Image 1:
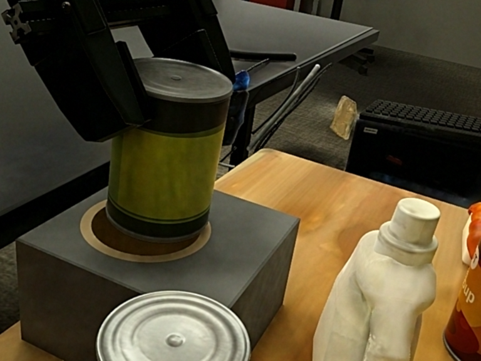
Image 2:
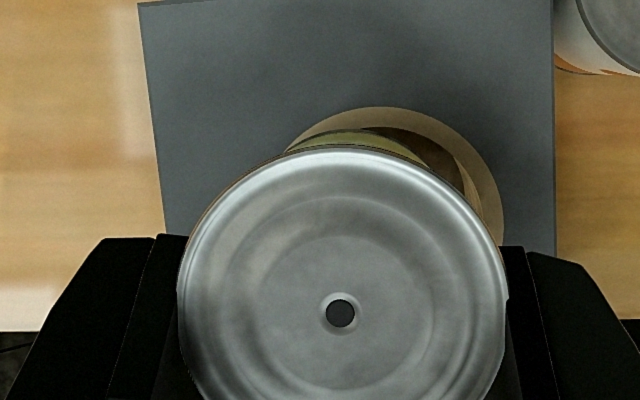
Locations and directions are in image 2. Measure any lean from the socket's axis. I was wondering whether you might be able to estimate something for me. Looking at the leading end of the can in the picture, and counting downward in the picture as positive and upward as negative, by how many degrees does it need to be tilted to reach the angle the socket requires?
-4°
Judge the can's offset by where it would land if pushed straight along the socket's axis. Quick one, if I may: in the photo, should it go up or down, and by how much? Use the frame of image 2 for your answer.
Down, 1 mm
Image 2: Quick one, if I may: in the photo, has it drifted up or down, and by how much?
Up, 1 mm
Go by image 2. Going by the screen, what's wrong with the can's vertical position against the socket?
It's high
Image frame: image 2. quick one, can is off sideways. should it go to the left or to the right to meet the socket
to the right
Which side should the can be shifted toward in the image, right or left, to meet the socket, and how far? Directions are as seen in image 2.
Right, 6 mm
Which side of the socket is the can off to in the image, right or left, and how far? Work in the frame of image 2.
Left, 6 mm
